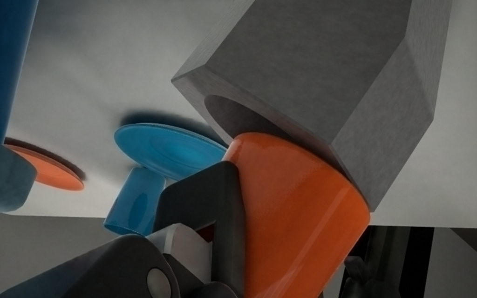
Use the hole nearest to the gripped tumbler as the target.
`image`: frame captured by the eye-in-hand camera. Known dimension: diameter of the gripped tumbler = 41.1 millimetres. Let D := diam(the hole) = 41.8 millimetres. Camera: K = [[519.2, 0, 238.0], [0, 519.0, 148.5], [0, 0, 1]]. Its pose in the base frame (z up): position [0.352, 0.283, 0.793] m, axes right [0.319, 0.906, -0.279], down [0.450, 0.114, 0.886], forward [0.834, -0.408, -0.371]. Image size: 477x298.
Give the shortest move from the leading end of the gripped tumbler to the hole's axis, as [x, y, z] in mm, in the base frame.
[-2.6, -12.5, -4.7]

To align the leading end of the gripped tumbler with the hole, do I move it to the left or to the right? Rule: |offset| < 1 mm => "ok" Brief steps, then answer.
Leading end at [298, 183], hole at [265, 144]
Gap along the axis ≈ 4.6 mm
Pushed straight in, it lands at [307, 169]
Its miss has a component of 48.9 px to the right
Scale that way ≈ 3.73 px/mm
Offset = 48.9 / 3.73 = 13.1 mm
=> left

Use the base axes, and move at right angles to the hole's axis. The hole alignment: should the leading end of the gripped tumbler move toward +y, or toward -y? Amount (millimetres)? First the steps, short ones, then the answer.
Move to the right ≈ -13.1 mm, along [0.45, 0.84, 0.31]
Move further from the camera ≈ 3.7 mm, along [0.89, -0.42, -0.16]
y: -13.1 × 0.84 + 3.7 × -0.42 = -12.6 mm
=> 12.6 mm -y

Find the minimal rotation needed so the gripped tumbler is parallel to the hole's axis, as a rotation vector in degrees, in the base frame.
[6, 8, 3]

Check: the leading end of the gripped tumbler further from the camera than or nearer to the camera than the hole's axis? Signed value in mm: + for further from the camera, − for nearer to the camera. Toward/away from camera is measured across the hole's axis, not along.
-3.7

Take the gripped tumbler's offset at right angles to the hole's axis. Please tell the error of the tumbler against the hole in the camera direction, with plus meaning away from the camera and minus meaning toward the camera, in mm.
-3.7 mm

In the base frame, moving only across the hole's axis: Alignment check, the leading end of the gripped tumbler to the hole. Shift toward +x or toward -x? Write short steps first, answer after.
Move to the right ≈ -13.1 mm, along [0.45, 0.84, 0.31]
Move further from the camera ≈ 3.7 mm, along [0.89, -0.42, -0.16]
x: -13.1 × 0.45 + 3.7 × 0.89 = -2.6 mm
=> -x

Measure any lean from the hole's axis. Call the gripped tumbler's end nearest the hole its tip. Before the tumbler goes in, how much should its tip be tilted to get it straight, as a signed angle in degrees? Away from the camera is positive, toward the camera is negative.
-10°

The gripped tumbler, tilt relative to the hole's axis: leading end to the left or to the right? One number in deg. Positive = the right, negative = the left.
-1

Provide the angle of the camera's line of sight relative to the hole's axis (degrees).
76

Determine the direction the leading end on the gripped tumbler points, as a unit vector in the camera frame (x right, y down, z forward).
[0.54, -0.76, 0.37]

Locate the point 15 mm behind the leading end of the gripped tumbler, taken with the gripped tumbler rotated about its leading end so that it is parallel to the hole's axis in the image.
[265, 230]
